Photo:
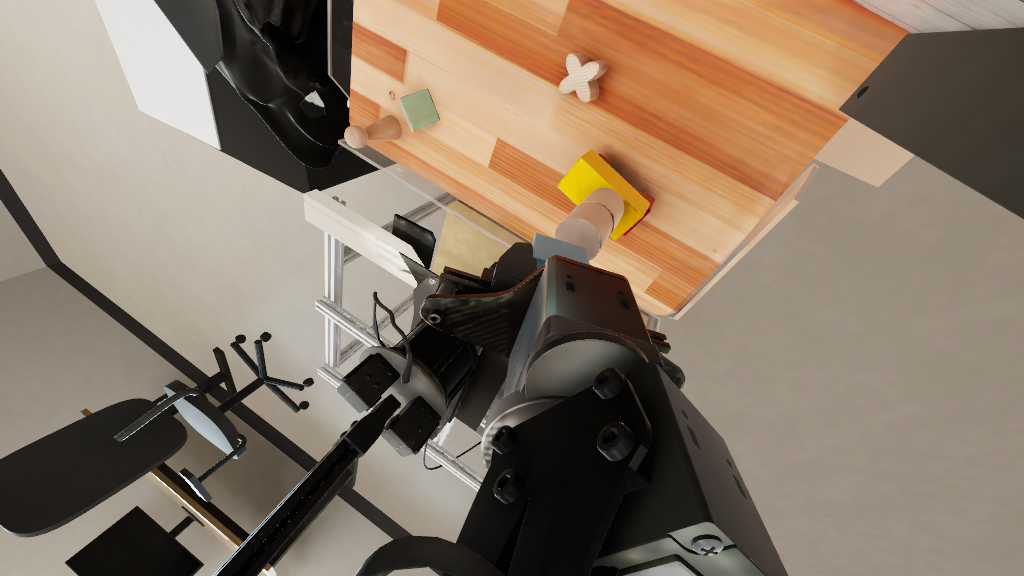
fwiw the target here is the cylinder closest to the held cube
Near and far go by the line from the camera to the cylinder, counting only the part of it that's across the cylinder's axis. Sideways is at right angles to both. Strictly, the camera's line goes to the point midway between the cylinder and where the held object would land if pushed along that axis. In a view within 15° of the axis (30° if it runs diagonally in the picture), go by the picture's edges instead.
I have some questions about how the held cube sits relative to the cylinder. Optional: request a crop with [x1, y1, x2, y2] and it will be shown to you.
[500, 180, 650, 330]
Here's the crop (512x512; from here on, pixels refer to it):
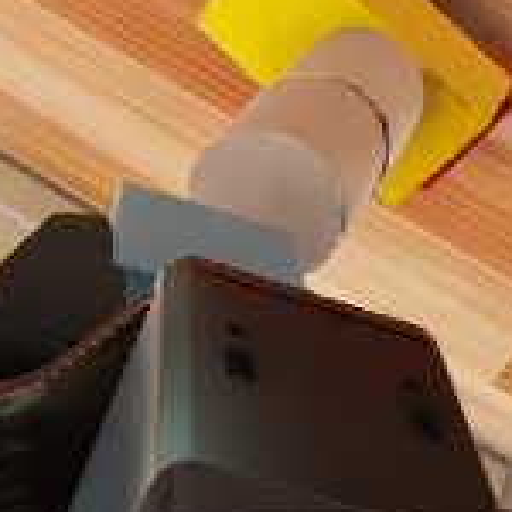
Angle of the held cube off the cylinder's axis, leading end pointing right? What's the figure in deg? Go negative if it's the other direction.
-17
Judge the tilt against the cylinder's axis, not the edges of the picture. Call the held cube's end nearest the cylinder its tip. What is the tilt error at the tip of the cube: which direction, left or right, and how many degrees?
Left, 17°
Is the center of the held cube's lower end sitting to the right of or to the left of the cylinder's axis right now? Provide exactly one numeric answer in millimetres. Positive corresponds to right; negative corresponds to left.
-3.5
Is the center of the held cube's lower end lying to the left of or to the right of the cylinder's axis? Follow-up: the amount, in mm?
Left, 3.5 mm
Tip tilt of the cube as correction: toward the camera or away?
As correction, the tip should be tilted 11° toward the camera.
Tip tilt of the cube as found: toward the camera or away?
As found, the tip is tilted 11° away from the camera.
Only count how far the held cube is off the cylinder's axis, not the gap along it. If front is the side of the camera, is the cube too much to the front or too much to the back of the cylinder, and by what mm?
Too much to the back, 3.9 mm.
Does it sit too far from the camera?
Yes.
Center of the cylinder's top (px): [262, 209]
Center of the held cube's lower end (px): [177, 285]
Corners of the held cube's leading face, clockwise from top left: [121, 176], [298, 231], [228, 385], [64, 335]
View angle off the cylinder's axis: 30 degrees
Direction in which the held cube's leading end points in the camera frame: [0.10, -0.53, 0.84]
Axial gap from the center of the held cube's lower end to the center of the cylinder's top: 28.6 mm
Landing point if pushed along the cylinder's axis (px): [234, 213]
